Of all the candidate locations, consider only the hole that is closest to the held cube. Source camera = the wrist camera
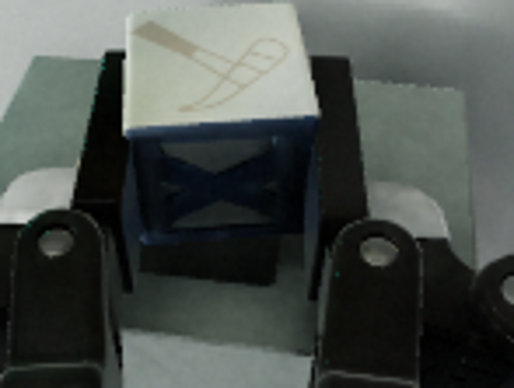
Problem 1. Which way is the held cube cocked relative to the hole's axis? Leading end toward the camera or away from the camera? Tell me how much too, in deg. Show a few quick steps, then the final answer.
Leading end at (220, 178)
20 mm back along its center line: (218, 100)
If it were straight, that would be at (216, 99)
The difference has a component of 0.5 px toward the camera
At about 3.96 px/mm, that's 0.5 / 3.96 = 0.1 mm
Its tail end leans asin(0.1 / 20) = 0° that way
Final answer: 0 degrees
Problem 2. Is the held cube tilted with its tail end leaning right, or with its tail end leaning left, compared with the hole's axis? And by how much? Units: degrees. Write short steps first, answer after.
Leading end at (220, 178)
20 mm back along its center line: (218, 100)
If it were straight, that would be at (216, 99)
The difference has a component of 1.3 px right
At about 5.89 px/mm, that's 1.3 / 5.89 = 0.2 mm
Its tail end leans asin(0.2 / 20) = 1° that way, so its leading end points left
Final answer: Right, 1 degree
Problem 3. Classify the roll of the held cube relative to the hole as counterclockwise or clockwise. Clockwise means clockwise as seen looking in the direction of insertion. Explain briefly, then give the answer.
Across its leading end, its midline runs from (141, 183) to (298, 173)
Matched to the hole, that would run from (143, 169) to (299, 186)
So it's rolled about 13° counterclockwise
Final answer: Counterclockwise
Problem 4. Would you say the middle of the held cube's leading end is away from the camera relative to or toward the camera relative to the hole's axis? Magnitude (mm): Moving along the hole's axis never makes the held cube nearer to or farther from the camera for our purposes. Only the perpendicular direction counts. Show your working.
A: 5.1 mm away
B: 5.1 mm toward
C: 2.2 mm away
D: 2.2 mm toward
Leading end at (220, 178), hole at (199, 206)
Gap along the axis ≈ 1.9 mm
Pushed straight in, it lands at (220, 184)
Its miss has a component of 20.7 px away from the camera
Scale that way ≈ 4.04 px/mm
Offset = 20.7 / 4.04 = 5.1 mm
Final answer: A
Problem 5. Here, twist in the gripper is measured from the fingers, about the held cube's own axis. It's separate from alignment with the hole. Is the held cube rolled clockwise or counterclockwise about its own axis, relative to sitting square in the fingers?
Counterclockwise
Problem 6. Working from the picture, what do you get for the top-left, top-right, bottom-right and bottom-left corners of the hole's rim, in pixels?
(137, 137), (293, 152), (274, 288), (95, 266)
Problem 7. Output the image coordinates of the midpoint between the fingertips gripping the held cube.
(227, 94)
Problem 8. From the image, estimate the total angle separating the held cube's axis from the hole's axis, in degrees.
1 degree
